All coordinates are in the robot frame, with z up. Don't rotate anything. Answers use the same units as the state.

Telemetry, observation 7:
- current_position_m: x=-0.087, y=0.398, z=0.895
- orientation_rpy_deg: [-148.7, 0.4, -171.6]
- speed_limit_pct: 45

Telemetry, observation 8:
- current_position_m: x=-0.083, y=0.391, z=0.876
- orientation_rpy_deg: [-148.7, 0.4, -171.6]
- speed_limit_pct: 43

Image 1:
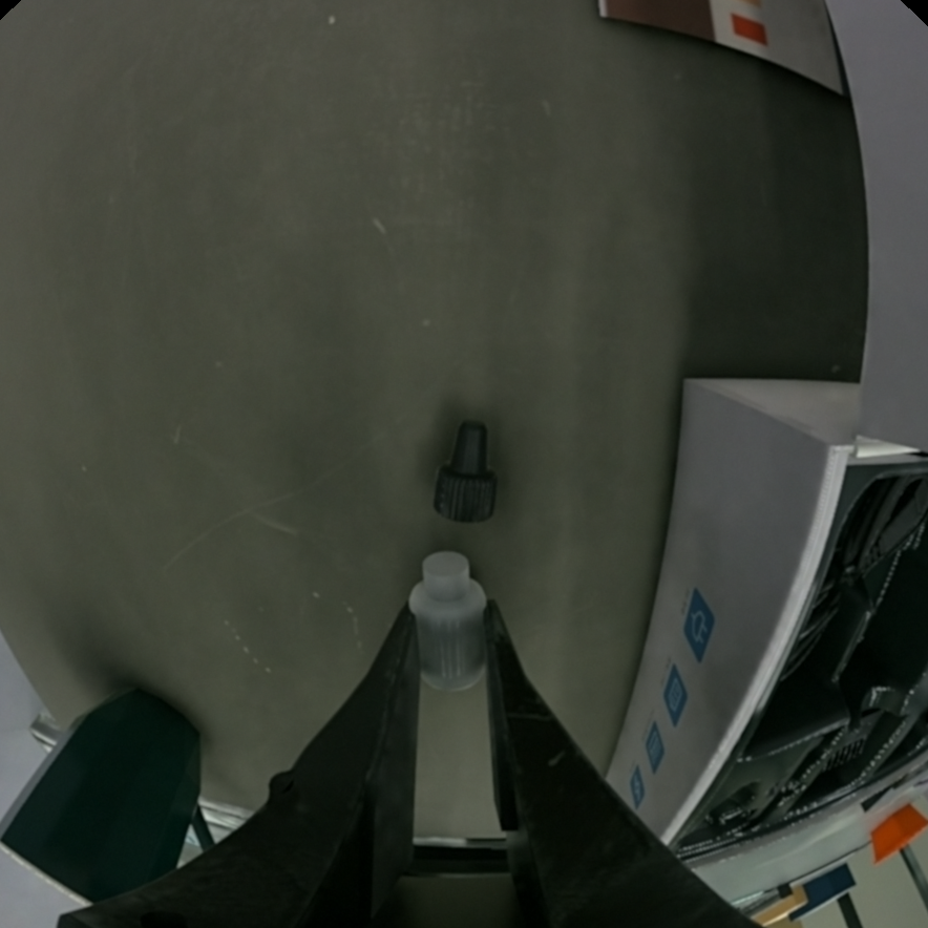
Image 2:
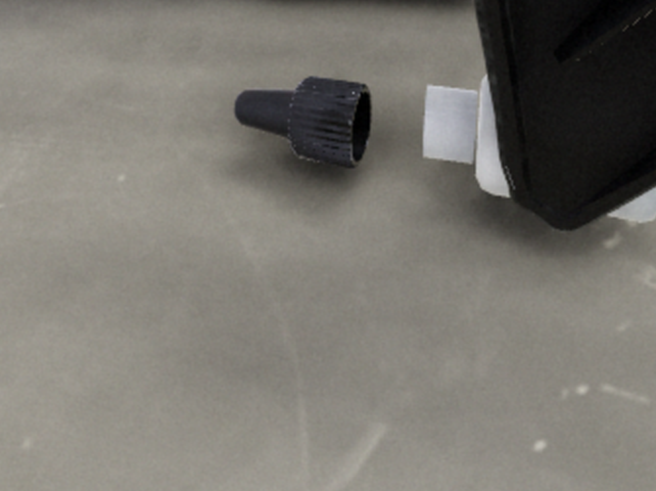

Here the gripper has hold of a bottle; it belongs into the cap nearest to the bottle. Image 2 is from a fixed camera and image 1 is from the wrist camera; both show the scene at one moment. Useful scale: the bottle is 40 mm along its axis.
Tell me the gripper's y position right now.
0.391

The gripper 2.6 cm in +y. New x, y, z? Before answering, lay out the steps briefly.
Now at x=-0.083, y=0.391, z=0.876
Move by x=0.000, y=0.026, z=0.000
x: -0.083 + 0.000 = -0.083
y: 0.391 + 0.026 = 0.417
z: 0.876 + 0.000 = 0.876
=> x=-0.083, y=0.417, z=0.876

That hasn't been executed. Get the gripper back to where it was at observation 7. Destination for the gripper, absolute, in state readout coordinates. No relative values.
x=-0.087, y=0.398, z=0.895
